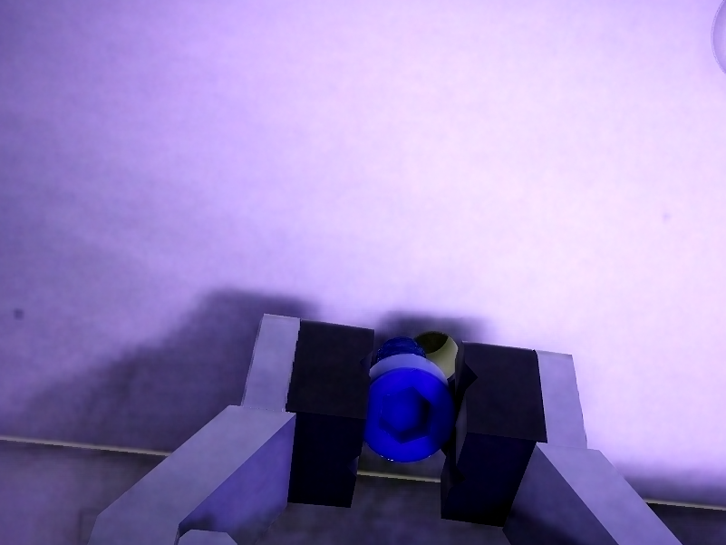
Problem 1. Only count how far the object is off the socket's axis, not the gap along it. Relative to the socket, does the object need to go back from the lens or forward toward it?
Back from the lens, 1.9 mm.
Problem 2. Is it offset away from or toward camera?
Toward
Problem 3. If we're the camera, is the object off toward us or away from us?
toward us
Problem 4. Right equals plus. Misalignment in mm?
-5.1 mm
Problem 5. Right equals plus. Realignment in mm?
5.1 mm
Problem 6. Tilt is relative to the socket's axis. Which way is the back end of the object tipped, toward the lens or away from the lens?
Toward the lens
